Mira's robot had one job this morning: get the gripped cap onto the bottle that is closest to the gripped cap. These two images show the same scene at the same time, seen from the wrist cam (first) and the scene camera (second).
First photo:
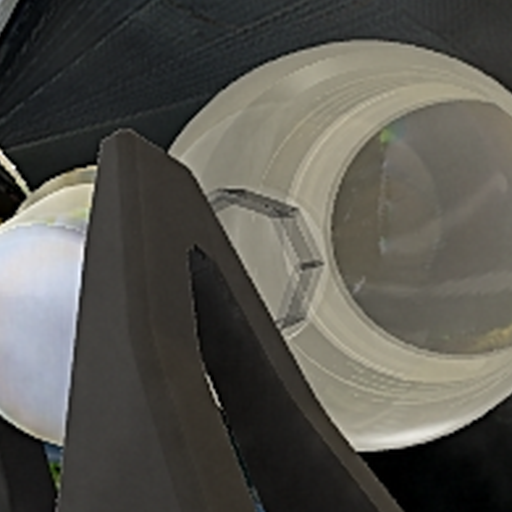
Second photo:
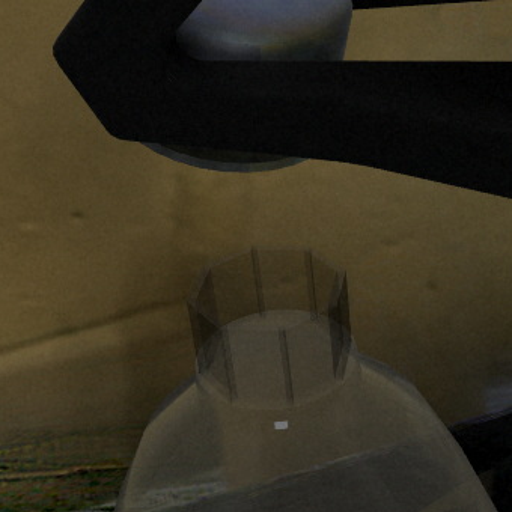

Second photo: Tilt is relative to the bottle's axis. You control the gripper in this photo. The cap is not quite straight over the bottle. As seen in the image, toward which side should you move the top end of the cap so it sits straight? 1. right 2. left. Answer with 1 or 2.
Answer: 2

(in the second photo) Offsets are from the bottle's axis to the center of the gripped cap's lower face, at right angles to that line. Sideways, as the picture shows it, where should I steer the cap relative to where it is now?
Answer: Further right

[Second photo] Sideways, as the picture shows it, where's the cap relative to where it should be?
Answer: Too far left

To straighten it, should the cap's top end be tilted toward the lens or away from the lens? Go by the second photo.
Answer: Away from the lens, 11 degrees.

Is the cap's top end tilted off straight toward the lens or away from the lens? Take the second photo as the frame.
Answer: Toward the lens, 11 degrees.

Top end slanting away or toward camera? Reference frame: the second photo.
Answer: toward

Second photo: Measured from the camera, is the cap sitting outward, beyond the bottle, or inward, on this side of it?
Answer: Inward

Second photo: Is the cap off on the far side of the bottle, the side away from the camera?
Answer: No

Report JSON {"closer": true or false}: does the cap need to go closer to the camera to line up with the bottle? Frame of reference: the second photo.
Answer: {"closer": false}
